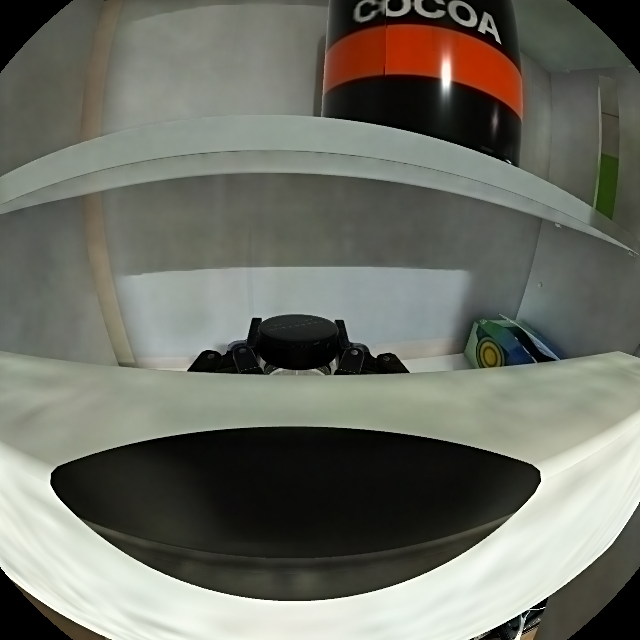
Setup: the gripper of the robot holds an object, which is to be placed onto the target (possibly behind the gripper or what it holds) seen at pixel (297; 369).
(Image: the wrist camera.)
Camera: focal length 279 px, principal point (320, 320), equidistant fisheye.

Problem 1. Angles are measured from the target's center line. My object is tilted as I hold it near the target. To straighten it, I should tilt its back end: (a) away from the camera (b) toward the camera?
b

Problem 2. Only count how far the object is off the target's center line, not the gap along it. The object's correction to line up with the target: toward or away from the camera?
Toward
